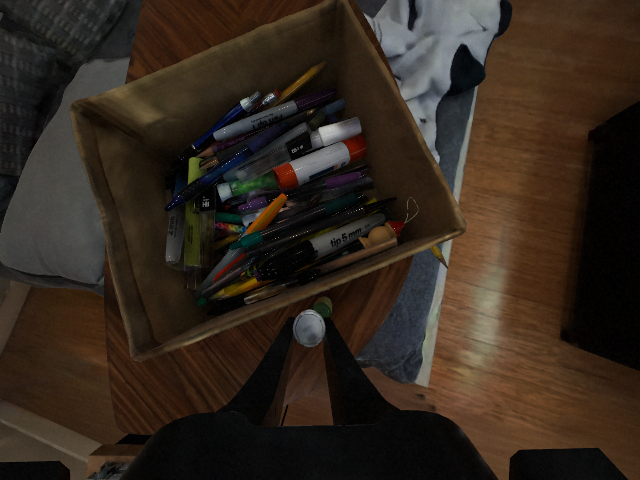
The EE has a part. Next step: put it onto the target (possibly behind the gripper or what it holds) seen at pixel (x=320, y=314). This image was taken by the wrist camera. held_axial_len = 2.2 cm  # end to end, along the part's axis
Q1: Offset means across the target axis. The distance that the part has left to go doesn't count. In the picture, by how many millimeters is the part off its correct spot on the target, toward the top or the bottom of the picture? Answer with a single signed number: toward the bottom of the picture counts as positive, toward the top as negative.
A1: -2.5 mm
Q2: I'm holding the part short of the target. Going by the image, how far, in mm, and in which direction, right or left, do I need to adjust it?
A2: 5.1 mm, right
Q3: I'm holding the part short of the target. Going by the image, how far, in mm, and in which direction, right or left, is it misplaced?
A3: 5.1 mm, left
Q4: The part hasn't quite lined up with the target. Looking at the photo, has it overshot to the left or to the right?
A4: It has overshot to the left.
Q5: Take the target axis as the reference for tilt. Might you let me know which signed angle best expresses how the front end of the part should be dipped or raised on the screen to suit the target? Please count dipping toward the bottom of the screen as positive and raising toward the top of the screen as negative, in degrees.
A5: -7°
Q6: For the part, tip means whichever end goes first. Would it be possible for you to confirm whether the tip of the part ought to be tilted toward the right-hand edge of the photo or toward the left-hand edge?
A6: It ought to be tilted toward the right-hand edge.
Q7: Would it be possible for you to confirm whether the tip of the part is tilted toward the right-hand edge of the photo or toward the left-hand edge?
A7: It is tilted toward the left-hand edge.
